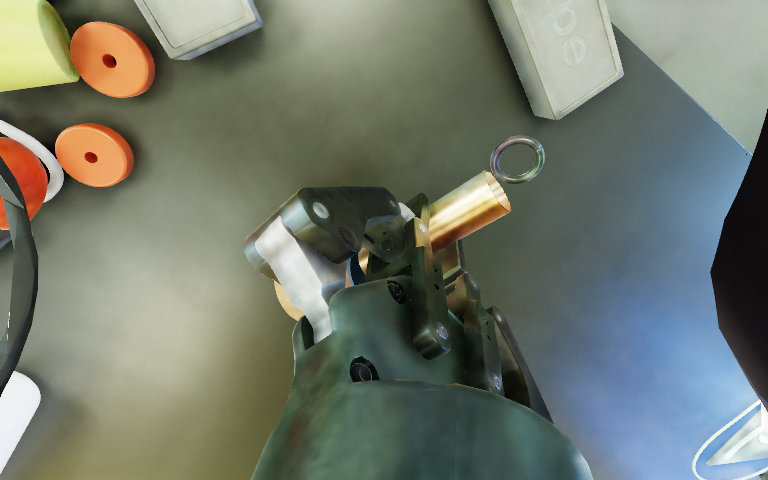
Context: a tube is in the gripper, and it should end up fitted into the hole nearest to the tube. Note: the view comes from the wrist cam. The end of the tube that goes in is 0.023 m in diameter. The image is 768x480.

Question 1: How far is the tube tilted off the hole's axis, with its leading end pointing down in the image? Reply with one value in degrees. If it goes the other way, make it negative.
+17.8

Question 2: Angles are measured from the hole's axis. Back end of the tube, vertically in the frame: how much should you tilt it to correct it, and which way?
17.8°, down

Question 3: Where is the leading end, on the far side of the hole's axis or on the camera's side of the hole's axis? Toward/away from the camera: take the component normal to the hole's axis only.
far side

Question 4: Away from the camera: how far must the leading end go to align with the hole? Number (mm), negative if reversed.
-3.3

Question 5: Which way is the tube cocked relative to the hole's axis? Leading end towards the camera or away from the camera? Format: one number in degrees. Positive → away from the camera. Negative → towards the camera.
+5.5

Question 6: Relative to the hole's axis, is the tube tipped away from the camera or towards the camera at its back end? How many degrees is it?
towards, 5.5 degrees
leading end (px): [372, 264]
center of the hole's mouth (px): [364, 270]
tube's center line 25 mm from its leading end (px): [404, 245]
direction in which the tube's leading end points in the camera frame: [-0.73, 0.45, 0.52]
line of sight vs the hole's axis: 57.1 degrees
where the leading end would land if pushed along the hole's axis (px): [366, 265]
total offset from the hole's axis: 4.3 mm
